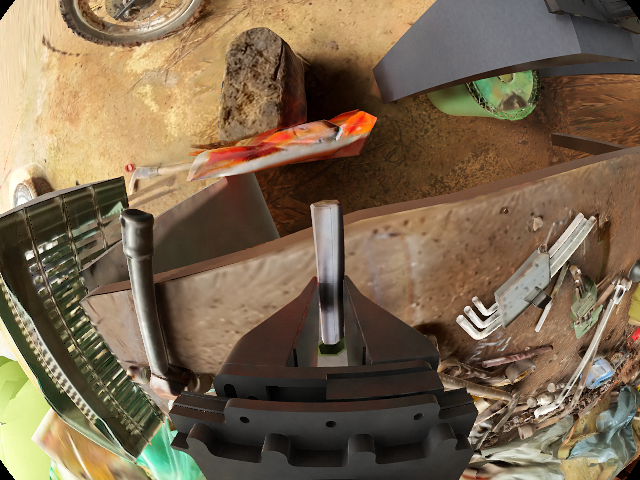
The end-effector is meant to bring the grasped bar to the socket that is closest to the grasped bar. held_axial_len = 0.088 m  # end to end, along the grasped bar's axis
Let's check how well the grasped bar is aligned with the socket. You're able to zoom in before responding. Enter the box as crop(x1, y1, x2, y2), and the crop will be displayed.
crop(270, 250, 380, 360)
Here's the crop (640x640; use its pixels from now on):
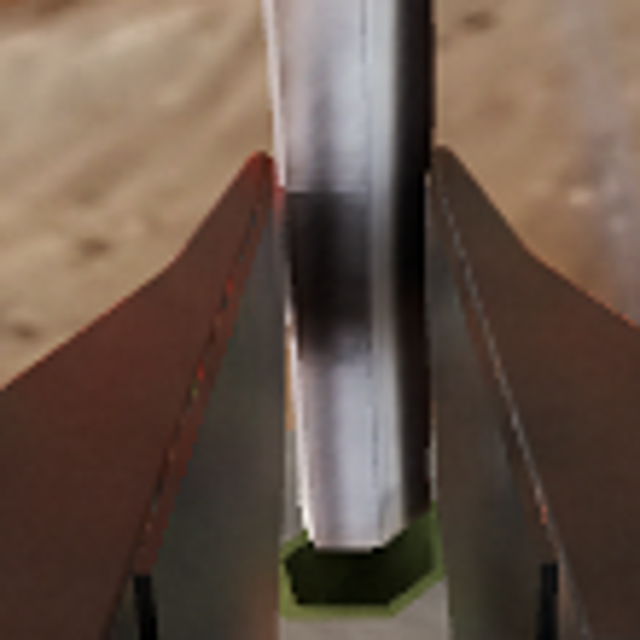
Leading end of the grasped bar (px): (366,518)
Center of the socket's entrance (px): (366,558)
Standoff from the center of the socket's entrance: 3 mm
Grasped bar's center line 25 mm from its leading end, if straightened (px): (360,339)
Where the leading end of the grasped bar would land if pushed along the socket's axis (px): (366,536)

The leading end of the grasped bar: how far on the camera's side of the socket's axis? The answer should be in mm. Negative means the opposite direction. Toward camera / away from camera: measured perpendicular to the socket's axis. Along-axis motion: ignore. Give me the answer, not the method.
-3

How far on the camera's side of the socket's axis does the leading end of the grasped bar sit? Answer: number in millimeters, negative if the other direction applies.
-3

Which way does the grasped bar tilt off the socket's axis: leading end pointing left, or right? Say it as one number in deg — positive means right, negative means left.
0

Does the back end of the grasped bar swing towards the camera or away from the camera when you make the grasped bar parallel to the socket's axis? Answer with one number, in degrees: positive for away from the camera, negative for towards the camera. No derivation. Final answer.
4

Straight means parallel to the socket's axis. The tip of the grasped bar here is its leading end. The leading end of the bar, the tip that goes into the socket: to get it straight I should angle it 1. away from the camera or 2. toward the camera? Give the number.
2
